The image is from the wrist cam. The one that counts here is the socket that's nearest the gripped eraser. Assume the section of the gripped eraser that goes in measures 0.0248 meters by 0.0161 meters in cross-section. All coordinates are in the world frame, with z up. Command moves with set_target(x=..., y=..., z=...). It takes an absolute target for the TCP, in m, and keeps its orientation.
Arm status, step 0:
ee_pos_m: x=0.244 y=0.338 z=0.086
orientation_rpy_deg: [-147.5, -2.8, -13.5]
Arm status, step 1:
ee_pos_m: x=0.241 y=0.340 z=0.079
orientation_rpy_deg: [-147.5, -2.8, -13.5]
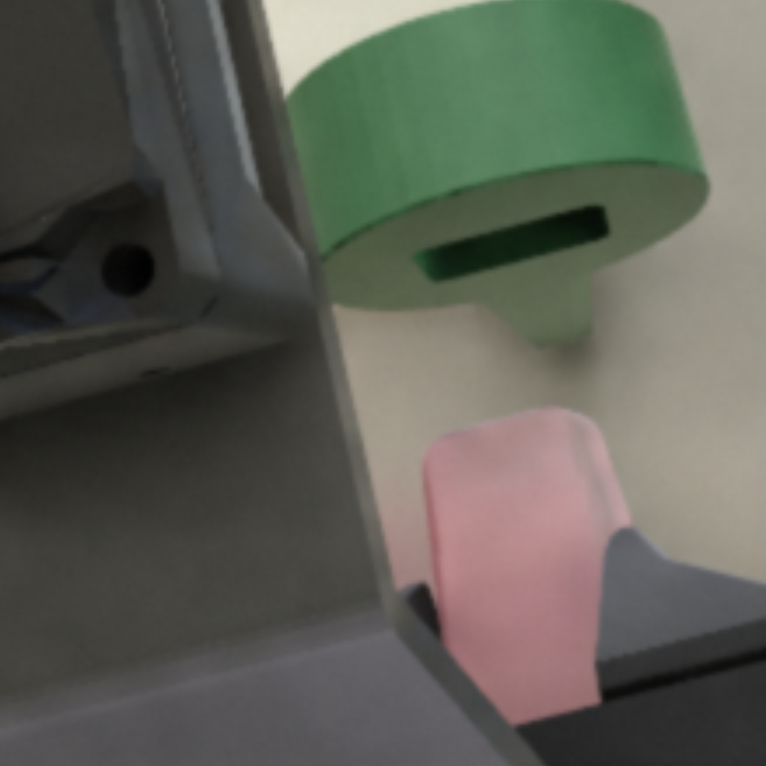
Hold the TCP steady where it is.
set_target(x=0.241, y=0.340, z=0.079)
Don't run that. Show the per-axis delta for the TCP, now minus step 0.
x=-0.003 y=0.002 z=-0.007
